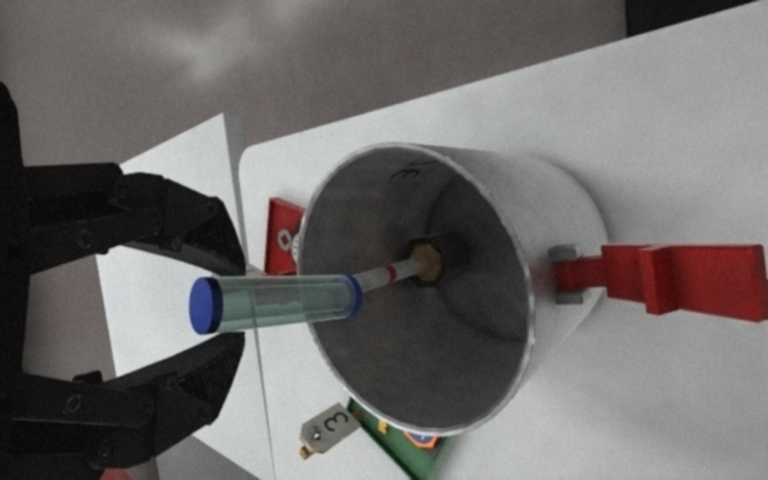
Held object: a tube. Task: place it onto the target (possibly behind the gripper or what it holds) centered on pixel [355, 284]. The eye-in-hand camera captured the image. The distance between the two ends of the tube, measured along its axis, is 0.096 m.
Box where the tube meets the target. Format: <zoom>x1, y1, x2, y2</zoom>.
<zoom>280, 250, 380, 350</zoom>
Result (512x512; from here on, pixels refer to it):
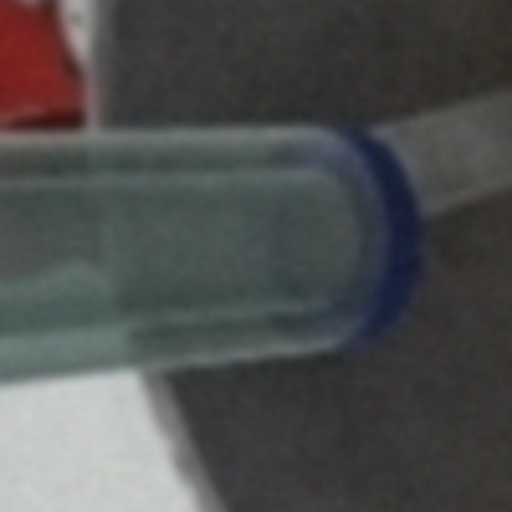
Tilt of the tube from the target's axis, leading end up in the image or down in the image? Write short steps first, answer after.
Leading end at (348, 235)
30 mm back along its center line: (159, 248)
If it were straight, that would be at (168, 296)
The difference has a component of 48.5 px up in the image
At about 8.48 px/mm, that's 48.5 / 8.48 = 5.7 mm
Its tail end leans asin(5.7 / 30) = 11° that way, so its leading end points down in the image
So: Down
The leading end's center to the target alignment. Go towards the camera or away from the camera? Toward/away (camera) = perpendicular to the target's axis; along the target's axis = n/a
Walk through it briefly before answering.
Leading end at (348, 235), target at (384, 176)
Gap along the axis ≈ 6.8 mm
Pushed straight on, it lands at (384, 223)
Its miss has a component of 13.7 px away from the camera
Scale that way ≈ 5.23 px/mm
Offset = 13.7 / 5.23 = 2.6 mm
So: Towards
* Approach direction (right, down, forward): [0.64, -0.13, 0.76]
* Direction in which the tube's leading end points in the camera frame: [0.68, 0.06, 0.73]
